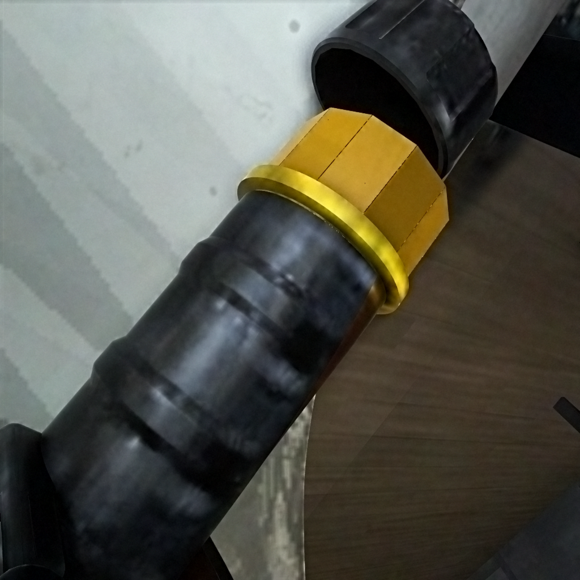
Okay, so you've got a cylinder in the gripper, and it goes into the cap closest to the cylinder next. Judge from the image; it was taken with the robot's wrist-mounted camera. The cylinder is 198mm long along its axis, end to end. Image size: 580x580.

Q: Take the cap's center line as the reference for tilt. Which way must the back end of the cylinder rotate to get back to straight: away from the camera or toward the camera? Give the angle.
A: Away from the camera, 11°

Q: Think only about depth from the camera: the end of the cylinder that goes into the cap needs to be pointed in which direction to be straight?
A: Toward the camera

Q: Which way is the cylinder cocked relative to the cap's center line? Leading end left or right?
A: left

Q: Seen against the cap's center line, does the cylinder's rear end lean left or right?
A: right

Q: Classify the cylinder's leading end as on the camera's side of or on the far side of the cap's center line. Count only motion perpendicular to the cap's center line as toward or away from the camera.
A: camera's side

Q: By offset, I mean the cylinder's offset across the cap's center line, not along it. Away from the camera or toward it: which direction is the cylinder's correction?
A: Away from the camera.

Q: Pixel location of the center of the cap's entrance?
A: (373, 122)

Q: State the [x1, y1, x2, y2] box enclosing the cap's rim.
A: [315, 48, 437, 182]

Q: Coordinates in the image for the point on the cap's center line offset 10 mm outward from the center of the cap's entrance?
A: (349, 146)

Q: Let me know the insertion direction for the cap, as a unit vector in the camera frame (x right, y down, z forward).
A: [0.70, -0.71, 0.05]

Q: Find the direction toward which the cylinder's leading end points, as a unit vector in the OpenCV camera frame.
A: [0.61, -0.76, 0.23]

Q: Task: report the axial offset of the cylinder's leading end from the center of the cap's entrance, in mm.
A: 16.6 mm

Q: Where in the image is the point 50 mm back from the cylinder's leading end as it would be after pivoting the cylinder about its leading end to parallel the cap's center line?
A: (240, 313)

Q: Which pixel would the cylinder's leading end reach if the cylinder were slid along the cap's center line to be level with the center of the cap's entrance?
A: (412, 138)
